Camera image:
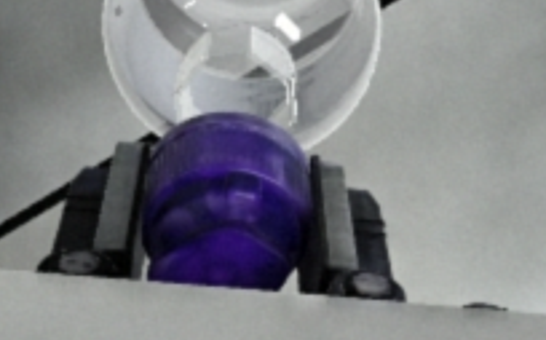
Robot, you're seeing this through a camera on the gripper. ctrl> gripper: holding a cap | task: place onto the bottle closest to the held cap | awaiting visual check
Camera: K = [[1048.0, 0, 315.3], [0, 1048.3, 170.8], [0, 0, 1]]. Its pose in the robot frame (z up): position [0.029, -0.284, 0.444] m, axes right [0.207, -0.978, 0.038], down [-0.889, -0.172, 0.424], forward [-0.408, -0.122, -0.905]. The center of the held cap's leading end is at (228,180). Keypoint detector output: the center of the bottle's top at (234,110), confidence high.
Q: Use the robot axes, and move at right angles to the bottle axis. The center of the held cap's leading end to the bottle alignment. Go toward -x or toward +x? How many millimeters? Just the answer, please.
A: 4.4 mm +x
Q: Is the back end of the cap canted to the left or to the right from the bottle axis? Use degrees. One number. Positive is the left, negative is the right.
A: -1.0
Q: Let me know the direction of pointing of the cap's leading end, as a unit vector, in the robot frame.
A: [0.20, 0.04, -0.98]
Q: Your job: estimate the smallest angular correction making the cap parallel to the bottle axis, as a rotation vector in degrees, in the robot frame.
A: [-2, 11, 0]
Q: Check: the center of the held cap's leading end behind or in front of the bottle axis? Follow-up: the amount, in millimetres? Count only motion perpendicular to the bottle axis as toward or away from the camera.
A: 4.4 mm behind
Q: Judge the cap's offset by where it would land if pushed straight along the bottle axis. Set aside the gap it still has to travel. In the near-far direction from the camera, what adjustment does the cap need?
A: Move it nearer the camera.
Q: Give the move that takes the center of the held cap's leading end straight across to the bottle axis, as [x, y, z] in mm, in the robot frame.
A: [4.4, 0.5, 0.0]
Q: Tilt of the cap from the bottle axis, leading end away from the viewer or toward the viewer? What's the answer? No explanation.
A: toward
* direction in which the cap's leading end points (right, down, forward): [-0.03, -0.60, 0.80]
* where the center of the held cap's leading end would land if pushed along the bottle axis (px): (233,129)
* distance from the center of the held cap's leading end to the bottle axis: 4.4 mm
